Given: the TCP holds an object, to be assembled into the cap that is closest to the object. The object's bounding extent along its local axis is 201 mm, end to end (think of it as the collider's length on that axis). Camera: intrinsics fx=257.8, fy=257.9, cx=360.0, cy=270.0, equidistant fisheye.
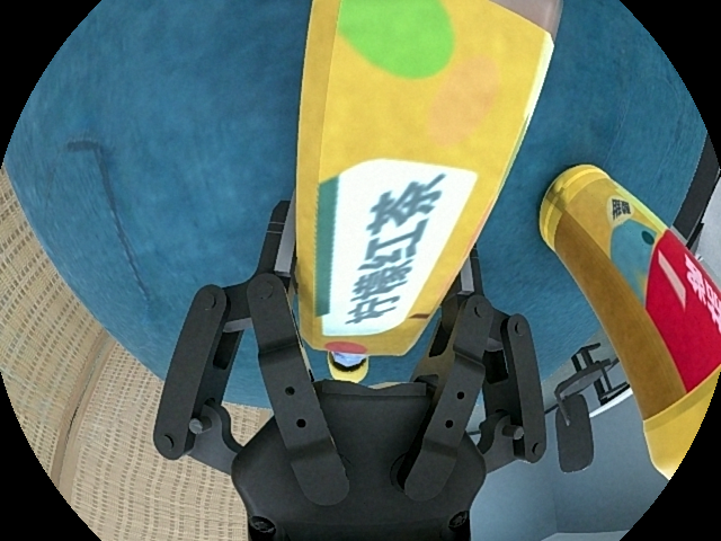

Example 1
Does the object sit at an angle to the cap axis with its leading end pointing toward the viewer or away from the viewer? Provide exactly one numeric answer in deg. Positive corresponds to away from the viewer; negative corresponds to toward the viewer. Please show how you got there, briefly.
Leading end at (347, 351)
50 mm back along its center line: (358, 308)
If it were straight, that would be at (344, 305)
The difference has a component of 3.9 px toward the viewer
At about 1.45 px/mm, that's 3.9 / 1.45 = 2.7 mm
Its rear end leans asin(2.7 / 50) = 3° that way, so its leading end points away from the viewer
So: 3

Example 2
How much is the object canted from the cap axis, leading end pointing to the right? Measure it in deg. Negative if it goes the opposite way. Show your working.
Leading end at (347, 351)
50 mm back along its center line: (358, 308)
If it were straight, that would be at (344, 305)
The difference has a component of 13.7 px to the right
At about 1.87 px/mm, that's 13.7 / 1.87 = 7.3 mm
Its rear end leans asin(7.3 / 50) = 8° that way, so its leading end points to the left
So: -8

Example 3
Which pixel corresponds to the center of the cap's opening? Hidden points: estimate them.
(347, 355)

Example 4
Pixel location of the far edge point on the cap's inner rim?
(346, 339)

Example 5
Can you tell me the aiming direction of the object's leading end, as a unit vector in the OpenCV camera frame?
[-0.15, 0.70, 0.70]

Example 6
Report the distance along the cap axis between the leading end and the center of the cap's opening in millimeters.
4.6 mm
